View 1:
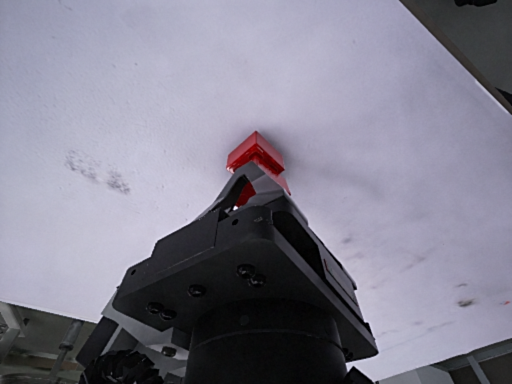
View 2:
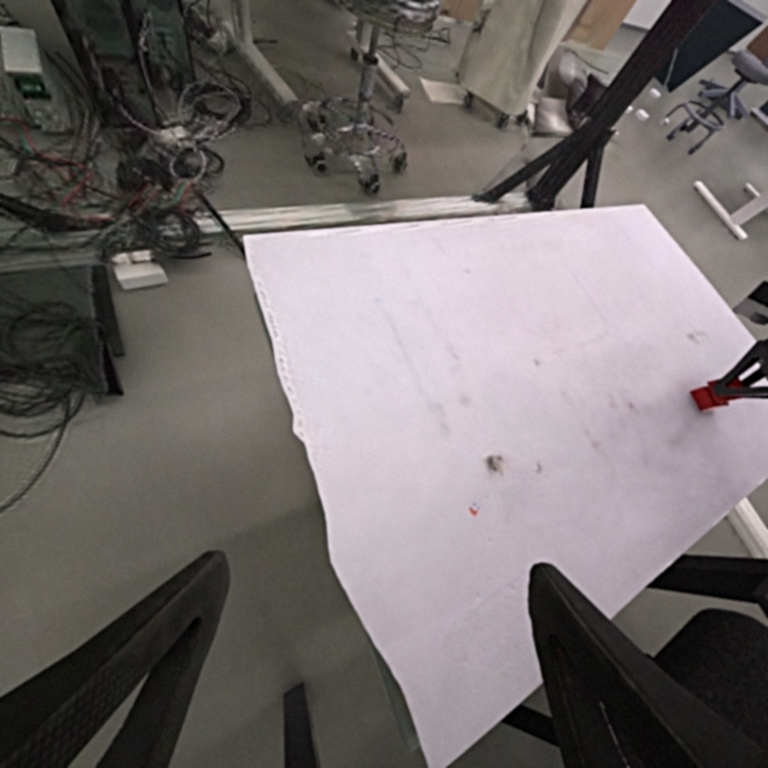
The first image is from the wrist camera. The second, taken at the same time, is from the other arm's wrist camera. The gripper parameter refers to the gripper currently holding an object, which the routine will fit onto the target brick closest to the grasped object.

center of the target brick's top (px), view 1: (255, 170)
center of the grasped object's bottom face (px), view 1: (256, 182)
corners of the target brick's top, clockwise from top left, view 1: (227, 170), (256, 146), (283, 171), (254, 192)
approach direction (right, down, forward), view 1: [0.00, -0.63, 0.78]
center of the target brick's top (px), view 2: (718, 395)
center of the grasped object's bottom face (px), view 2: (718, 391)
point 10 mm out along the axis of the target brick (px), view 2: (726, 392)
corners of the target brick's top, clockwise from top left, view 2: (706, 386), (719, 385), (730, 404), (717, 405)
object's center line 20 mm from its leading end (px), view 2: (736, 387)
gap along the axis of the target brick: 4.6 mm
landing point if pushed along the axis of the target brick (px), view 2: (714, 392)
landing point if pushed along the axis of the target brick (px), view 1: (256, 178)

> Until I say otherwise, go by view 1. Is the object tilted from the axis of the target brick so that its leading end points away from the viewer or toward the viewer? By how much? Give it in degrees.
away, 3 deg

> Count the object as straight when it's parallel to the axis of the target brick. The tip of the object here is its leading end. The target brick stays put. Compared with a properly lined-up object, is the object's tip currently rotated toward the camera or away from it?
The tip is rotated 3° away from the camera.

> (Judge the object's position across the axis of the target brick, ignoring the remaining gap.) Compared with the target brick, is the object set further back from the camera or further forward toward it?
Further back

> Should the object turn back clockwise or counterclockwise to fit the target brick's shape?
clockwise

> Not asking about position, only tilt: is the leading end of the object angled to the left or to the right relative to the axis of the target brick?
left
